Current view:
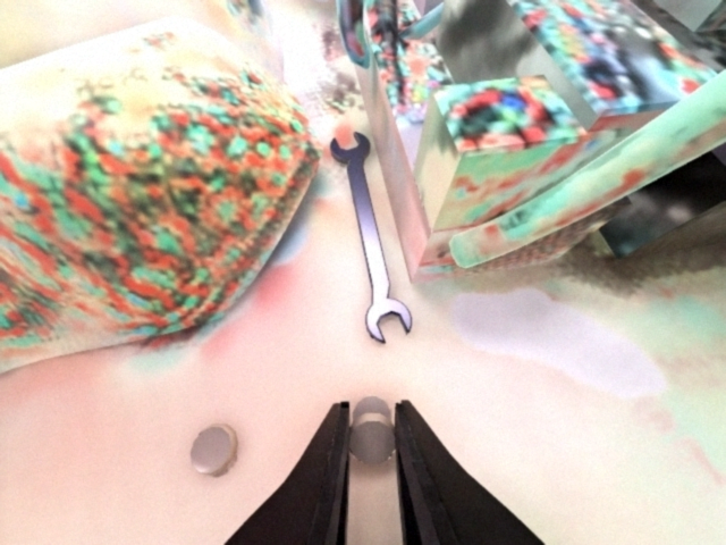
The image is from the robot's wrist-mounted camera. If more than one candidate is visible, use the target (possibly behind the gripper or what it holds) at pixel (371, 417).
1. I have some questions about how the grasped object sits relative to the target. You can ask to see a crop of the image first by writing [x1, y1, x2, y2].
[300, 370, 440, 510]
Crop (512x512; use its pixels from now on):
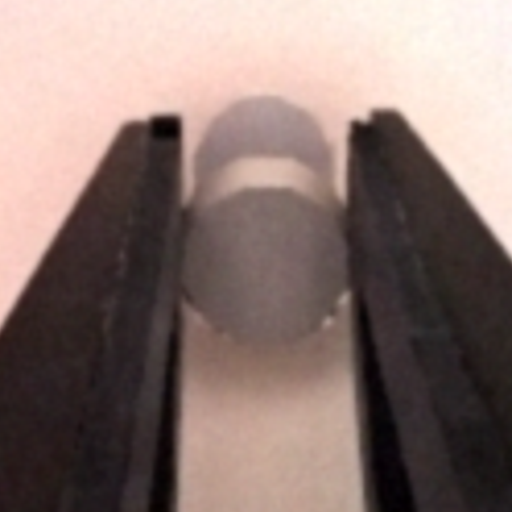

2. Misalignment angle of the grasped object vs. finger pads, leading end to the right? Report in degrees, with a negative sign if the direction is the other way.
0

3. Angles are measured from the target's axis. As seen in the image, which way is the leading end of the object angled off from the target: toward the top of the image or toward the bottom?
top

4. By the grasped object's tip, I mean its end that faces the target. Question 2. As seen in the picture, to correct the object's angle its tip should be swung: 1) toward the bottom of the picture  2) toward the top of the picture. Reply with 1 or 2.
1

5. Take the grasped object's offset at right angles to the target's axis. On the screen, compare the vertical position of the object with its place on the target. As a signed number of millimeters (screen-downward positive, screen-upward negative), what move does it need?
-4.1 mm

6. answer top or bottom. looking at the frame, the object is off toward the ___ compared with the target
bottom

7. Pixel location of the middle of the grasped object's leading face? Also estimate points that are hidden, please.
(264, 231)

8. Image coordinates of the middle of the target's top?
(263, 173)

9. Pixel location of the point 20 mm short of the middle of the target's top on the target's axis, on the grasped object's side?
(269, 188)

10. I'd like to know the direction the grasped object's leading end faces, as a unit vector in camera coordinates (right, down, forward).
[0.00, -0.07, 1.00]

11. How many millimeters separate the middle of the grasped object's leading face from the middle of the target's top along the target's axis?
Hard to tell from nearly end-on: about 3 to 15 mm. A look from the side would settle it.

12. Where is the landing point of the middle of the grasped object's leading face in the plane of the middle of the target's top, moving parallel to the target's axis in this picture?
(261, 220)
